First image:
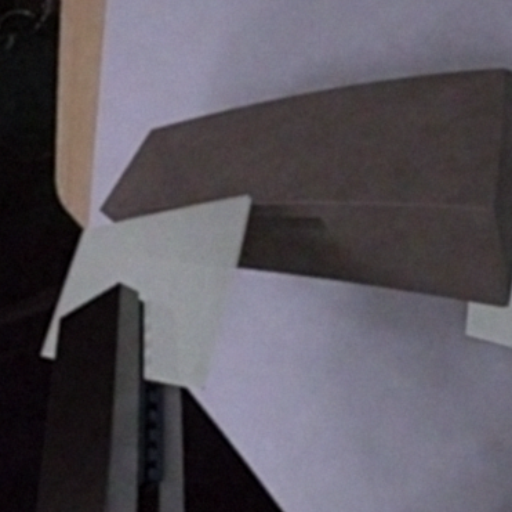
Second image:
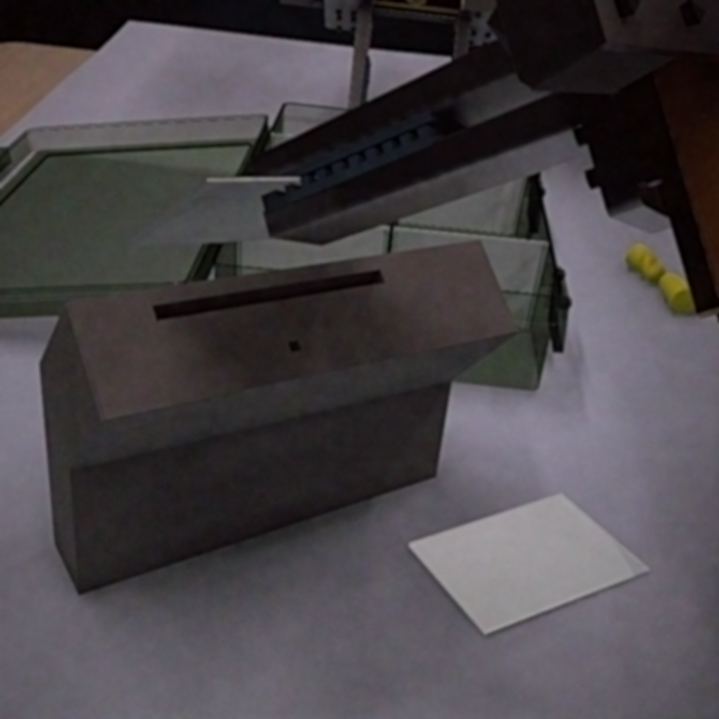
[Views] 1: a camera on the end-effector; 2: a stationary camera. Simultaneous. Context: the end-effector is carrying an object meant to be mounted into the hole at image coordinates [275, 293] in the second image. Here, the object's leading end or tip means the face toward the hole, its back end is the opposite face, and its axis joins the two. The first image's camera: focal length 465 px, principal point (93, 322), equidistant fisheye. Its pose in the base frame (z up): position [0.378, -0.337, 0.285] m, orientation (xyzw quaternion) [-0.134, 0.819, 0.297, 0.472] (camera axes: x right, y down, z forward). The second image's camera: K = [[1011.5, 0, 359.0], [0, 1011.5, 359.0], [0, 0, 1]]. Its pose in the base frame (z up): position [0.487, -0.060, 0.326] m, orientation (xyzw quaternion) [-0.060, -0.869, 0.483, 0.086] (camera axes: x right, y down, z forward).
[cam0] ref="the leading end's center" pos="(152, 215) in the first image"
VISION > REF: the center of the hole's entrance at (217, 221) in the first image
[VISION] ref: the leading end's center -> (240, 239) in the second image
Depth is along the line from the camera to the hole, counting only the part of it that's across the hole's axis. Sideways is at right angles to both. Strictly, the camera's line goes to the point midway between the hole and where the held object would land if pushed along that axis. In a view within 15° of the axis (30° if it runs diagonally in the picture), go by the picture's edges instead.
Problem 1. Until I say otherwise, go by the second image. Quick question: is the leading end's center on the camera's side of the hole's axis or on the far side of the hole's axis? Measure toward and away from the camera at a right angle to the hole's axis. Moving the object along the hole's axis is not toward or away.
far side
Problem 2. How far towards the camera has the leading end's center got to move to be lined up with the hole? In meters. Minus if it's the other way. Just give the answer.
0.0013
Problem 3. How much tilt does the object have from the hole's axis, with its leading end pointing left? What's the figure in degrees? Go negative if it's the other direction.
14
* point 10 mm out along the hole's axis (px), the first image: (200, 252)
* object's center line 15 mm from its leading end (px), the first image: (136, 269)
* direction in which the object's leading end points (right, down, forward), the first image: [0.29, -0.94, 0.16]
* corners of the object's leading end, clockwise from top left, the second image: (125, 242), (337, 232), (337, 235), (126, 247)
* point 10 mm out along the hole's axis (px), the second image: (290, 275)
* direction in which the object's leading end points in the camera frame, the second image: [-0.60, 0.23, 0.77]
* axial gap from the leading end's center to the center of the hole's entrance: 0.0077 m
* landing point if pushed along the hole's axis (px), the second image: (230, 253)
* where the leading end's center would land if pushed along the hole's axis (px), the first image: (166, 191)
